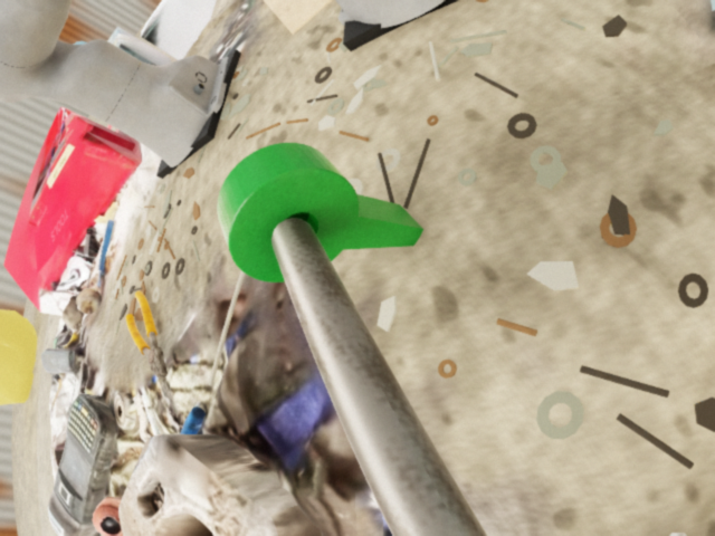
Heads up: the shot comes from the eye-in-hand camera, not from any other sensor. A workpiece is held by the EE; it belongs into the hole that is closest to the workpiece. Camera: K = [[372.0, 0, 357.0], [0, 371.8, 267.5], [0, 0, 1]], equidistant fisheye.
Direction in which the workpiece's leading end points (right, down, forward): [-0.37, -0.59, 0.72]
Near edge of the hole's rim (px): (289, 216)
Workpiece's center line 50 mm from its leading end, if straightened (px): (334, 307)
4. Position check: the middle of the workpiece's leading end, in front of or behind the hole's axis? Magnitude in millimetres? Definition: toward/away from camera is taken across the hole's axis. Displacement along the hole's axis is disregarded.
In front, 2.4 mm
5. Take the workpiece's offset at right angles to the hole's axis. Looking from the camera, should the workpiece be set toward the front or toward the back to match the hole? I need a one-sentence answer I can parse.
It should be set toward the back.
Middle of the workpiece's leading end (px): (291, 235)
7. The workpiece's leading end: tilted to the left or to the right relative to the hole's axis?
Right
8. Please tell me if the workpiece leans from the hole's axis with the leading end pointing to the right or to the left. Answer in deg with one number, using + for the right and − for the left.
3
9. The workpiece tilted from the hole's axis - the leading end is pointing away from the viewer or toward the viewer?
Away
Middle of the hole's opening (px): (297, 231)
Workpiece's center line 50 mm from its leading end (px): (321, 301)
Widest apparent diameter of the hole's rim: 46 px
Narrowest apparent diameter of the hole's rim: 33 px
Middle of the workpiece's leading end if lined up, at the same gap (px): (299, 234)
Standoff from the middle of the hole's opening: 2.7 mm
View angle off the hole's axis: 44°
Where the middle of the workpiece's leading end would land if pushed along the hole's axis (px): (289, 232)
